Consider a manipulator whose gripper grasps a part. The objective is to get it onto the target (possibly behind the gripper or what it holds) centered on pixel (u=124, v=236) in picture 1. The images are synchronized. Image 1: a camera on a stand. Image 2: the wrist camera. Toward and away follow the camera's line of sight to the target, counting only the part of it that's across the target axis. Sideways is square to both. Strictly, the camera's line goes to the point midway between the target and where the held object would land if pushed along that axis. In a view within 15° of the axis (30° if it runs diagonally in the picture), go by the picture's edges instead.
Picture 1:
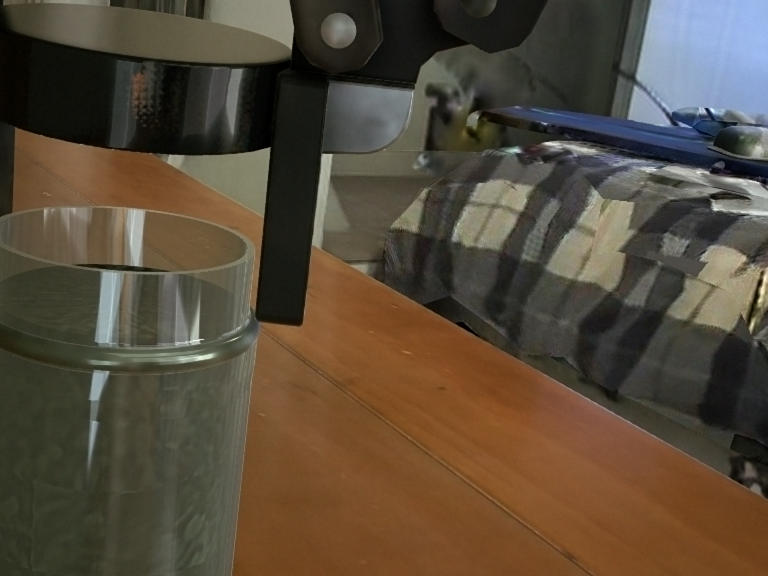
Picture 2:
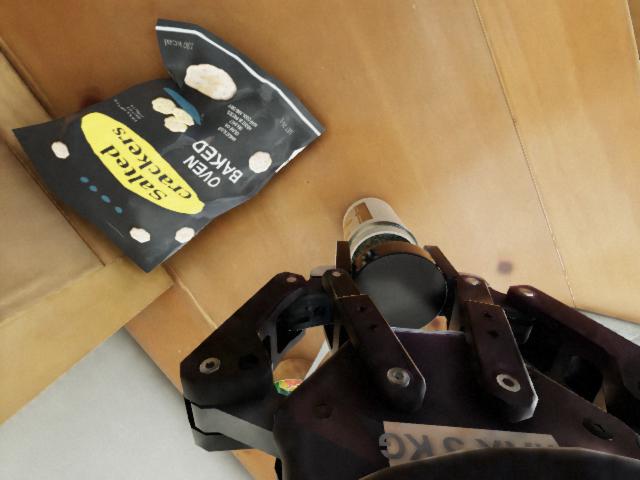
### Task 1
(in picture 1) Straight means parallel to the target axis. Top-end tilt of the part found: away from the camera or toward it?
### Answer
The top end is tilted 4° toward the camera.

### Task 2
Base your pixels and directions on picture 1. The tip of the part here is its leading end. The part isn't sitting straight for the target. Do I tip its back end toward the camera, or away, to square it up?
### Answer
Away

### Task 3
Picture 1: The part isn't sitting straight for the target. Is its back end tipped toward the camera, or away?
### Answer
Toward
